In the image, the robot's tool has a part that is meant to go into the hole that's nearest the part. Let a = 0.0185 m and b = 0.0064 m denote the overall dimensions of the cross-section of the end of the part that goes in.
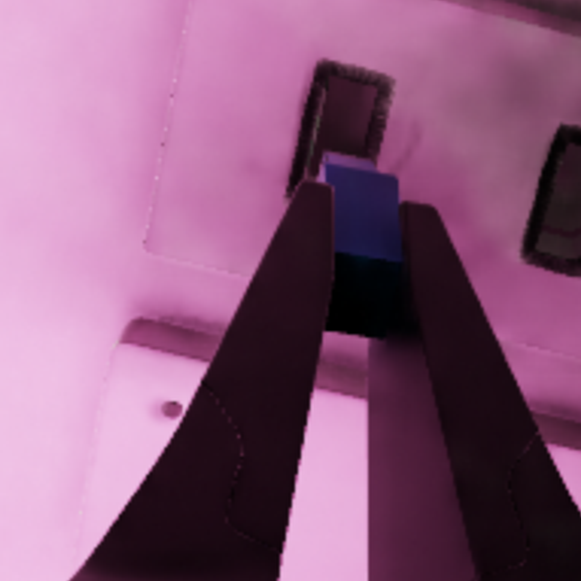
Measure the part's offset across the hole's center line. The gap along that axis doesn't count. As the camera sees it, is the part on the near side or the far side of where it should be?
the far side
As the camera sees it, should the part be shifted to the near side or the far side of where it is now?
the near side
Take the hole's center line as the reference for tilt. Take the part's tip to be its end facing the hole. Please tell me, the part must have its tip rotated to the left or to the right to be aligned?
To the right.
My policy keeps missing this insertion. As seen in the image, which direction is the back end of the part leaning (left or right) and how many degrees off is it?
Right, 11.1 degrees
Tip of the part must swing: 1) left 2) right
2
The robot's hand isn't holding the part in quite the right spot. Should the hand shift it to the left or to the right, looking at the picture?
It should shift it to the left.
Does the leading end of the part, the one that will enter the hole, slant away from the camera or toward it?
away
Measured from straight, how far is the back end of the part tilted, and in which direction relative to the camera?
7.6°, toward the camera
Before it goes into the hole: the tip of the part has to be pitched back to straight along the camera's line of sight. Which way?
Toward the lens
